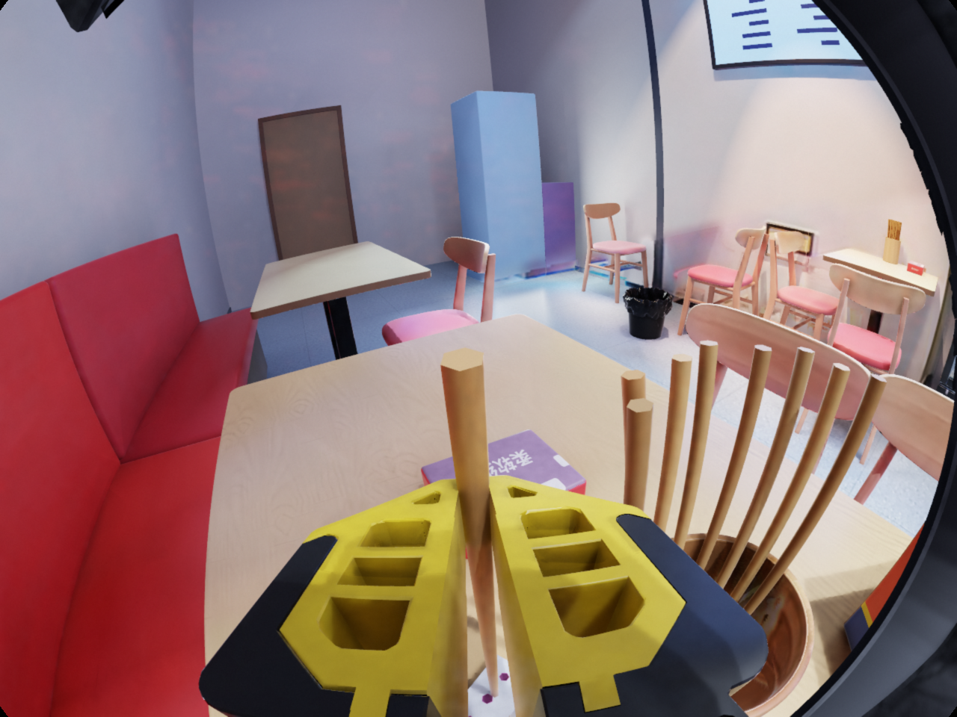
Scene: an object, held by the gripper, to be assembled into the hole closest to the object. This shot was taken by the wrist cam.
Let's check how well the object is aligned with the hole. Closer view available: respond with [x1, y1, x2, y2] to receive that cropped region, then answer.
[460, 617, 560, 717]
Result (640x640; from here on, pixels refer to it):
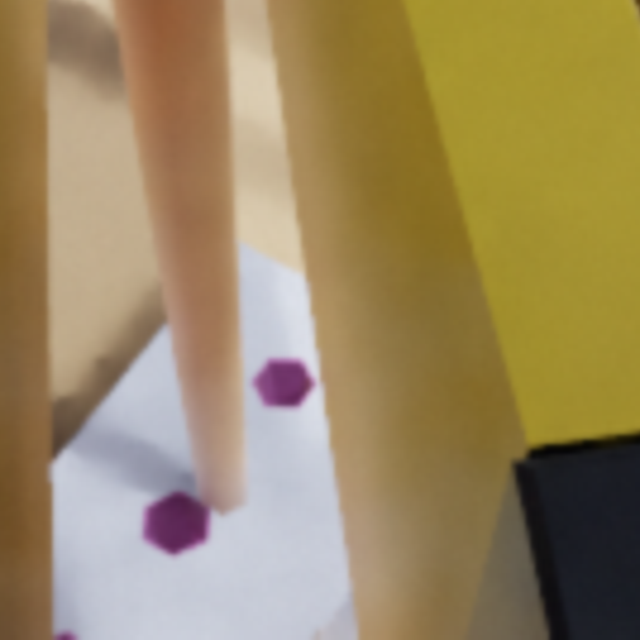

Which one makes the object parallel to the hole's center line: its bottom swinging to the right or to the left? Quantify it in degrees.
right, 1 degree

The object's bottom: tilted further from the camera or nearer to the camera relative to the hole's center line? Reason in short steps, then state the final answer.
If it were straight, the object would be seen about 18° from end-on
It's seen about 13° from end-on
Its top leans 18 - 13 = 5° nearer to the camera, so its bottom points further from the camera
=> further
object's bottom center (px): (224,492)
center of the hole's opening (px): (176,523)
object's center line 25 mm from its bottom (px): (217,433)
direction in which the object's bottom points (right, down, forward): [0.05, 0.86, 0.50]
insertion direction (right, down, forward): [0.08, 0.90, 0.43]
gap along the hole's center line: 7.5 mm
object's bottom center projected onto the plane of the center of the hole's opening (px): (228,514)
